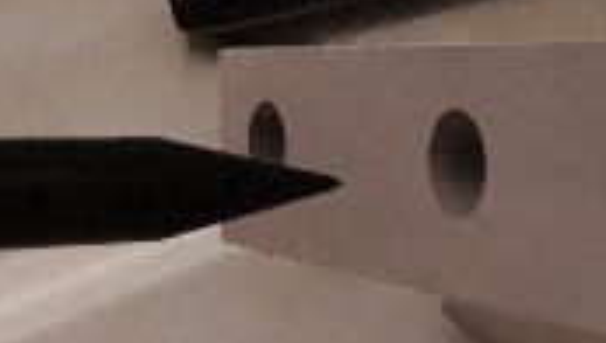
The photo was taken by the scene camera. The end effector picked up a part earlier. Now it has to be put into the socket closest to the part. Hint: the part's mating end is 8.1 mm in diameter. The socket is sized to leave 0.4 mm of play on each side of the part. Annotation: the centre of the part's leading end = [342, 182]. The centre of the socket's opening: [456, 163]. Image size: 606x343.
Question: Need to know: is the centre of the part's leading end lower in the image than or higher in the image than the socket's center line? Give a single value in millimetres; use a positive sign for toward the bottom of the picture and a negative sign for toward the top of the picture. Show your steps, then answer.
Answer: Leading end at [342, 182], socket at [456, 163]
Gap along the axis ≈ 9.1 mm
Pushed straight in, it lands at [439, 178]
Its miss has a component of 13.4 px toward the bottom of the picture
Scale that way ≈ 12.15 px/mm
Offset = 13.4 / 12.15 = 1.1 mm
Answer: 1.1
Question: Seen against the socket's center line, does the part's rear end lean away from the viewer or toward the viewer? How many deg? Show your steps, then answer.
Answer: If it were straight, the part would be seen about 62° from end-on
It's seen about 62° from end-on
Its rear end leans 62 - 62 = 0°
Answer: 0°
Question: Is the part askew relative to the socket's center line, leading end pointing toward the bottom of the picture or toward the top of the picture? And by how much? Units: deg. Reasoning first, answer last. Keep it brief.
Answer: Leading end at [342, 182]
20 mm back along its center line: [106, 190]
If it were straight, that would be at [106, 194]
The difference has a component of 3.7 px toward the top of the picture
At about 13.37 px/mm, that's 3.7 / 13.37 = 0.3 mm
Its rear end leans asin(0.3 / 20) = 1° that way, so its leading end points toward the bottom of the picture
Answer: down, 1°
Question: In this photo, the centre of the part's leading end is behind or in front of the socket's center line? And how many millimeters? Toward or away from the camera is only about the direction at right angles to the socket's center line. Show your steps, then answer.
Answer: Leading end at [342, 182], socket at [456, 163]
Gap along the axis ≈ 9.1 mm
Pushed straight in, it lands at [439, 178]
Its miss has a component of 17.5 px away from the viewer
Scale that way ≈ 6.34 px/mm
Offset = 17.5 / 6.34 = 2.8 mm
Answer: behind, 2.8 mm
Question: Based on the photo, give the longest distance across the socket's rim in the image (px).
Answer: 111 px
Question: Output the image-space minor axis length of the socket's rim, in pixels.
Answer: 58 px
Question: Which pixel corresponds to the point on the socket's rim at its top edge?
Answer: [453, 108]
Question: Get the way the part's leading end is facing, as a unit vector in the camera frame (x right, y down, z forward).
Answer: [0.89, -0.01, 0.46]
